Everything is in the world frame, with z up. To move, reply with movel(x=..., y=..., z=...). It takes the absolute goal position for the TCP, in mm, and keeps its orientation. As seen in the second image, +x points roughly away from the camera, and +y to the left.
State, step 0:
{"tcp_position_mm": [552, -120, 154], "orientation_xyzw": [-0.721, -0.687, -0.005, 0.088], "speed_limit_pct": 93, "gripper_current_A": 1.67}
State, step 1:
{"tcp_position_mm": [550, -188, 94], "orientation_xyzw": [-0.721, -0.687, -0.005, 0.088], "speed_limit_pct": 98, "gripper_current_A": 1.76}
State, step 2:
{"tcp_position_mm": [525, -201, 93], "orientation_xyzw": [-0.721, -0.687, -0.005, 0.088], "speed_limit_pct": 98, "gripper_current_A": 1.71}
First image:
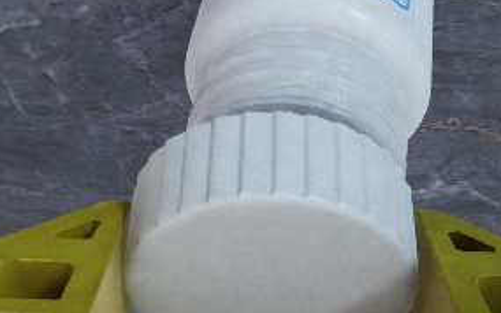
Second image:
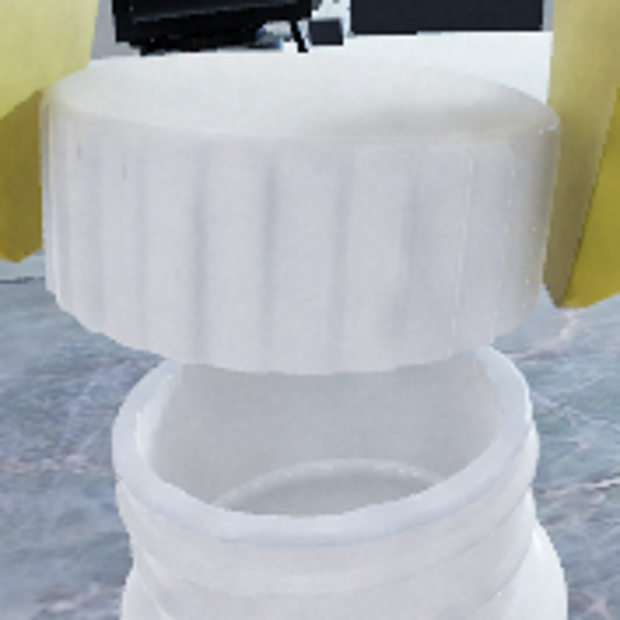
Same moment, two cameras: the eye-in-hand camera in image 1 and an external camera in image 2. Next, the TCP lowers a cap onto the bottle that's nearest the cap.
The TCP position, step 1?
[550, -188, 94]

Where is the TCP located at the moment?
[525, -201, 93]
